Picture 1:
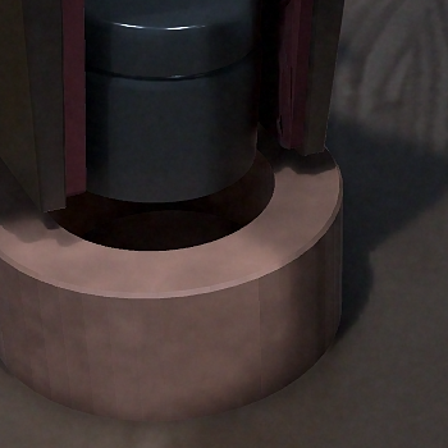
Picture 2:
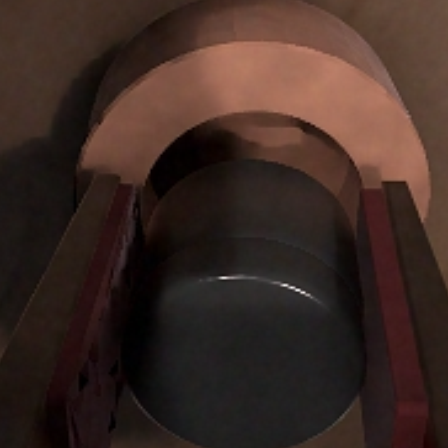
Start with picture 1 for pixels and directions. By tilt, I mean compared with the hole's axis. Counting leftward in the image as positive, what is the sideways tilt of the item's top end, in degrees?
-5°
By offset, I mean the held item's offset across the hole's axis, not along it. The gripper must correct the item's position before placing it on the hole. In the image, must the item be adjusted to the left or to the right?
To the right
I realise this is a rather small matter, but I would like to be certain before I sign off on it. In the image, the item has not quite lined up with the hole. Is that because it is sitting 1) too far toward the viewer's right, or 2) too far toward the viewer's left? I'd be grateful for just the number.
2
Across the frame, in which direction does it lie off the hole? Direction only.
left
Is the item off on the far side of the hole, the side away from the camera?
Yes
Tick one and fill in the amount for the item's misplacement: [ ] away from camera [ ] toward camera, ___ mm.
Away from camera, 4 mm
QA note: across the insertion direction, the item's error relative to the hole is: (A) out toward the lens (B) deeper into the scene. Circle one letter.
B
